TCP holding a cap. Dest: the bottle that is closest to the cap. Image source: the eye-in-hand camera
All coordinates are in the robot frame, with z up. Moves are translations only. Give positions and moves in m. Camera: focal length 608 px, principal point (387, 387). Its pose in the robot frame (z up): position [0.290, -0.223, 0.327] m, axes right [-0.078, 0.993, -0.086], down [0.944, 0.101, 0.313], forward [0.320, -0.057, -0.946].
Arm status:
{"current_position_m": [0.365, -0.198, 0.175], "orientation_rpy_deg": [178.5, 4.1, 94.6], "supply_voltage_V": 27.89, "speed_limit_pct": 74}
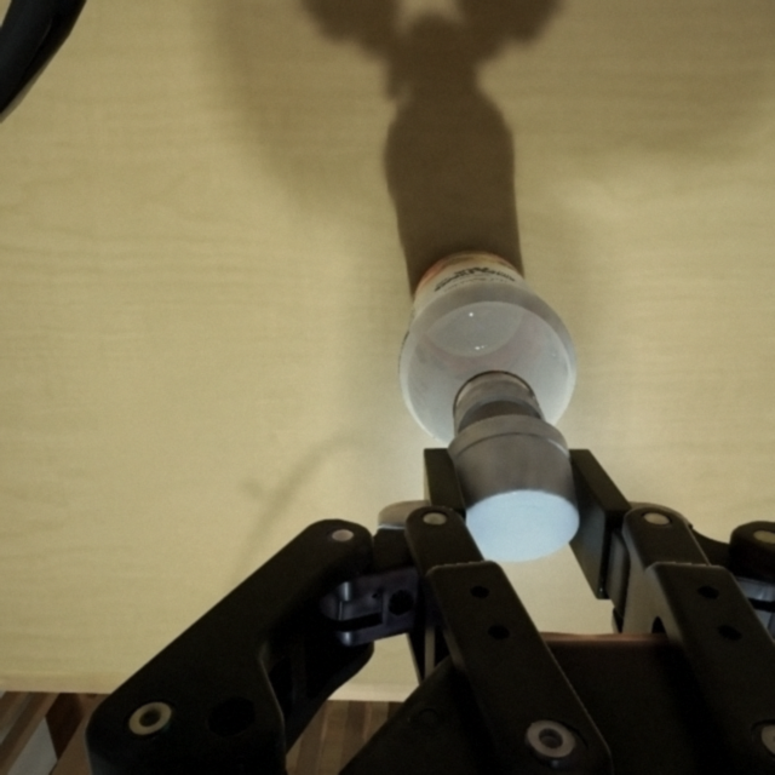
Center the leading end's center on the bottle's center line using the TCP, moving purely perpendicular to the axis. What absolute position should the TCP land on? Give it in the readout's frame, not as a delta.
[0.364, -0.198, 0.175]
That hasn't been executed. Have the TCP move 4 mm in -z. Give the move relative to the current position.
[0.000, 0.000, -0.004]
